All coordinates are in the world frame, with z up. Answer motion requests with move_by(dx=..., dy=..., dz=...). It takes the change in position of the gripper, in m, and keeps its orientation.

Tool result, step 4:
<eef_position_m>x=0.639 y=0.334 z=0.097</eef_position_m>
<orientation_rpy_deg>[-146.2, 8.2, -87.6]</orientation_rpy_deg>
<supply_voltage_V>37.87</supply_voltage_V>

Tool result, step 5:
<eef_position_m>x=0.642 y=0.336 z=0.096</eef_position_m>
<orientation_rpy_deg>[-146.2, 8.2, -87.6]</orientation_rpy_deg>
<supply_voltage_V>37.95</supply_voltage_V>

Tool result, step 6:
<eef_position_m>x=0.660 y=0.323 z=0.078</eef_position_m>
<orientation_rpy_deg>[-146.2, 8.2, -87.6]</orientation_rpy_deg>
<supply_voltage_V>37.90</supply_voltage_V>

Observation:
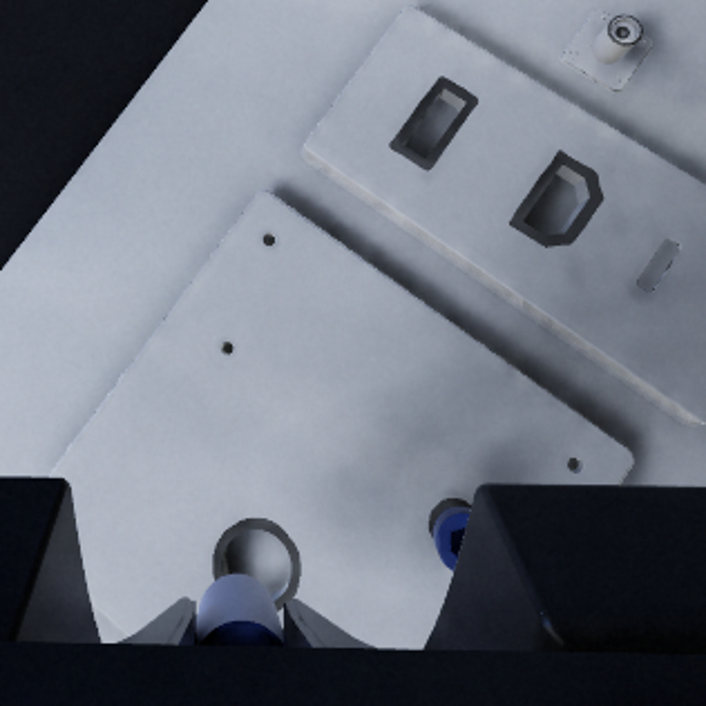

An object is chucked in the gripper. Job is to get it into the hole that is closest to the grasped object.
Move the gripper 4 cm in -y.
move_by(dx=0.000, dy=-0.040, dz=0.000)
